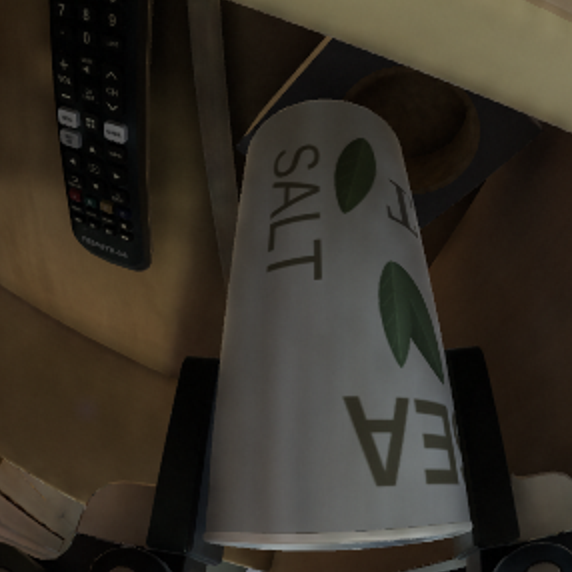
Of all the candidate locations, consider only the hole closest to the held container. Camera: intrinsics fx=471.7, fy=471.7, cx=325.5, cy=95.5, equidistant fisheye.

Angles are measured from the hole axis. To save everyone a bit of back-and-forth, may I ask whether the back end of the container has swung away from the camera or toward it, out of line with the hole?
Away
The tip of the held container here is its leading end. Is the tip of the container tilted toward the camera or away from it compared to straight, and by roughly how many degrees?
Toward the camera, 8°
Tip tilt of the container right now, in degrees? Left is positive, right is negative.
+13°
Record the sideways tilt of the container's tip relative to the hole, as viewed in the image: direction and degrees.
Left, 13°
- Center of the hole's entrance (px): (406, 135)
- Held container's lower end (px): (324, 159)
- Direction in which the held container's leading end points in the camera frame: [-0.03, -0.55, 0.83]
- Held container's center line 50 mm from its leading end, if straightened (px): (272, 302)
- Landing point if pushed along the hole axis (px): (338, 119)
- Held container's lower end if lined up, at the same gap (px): (403, 178)
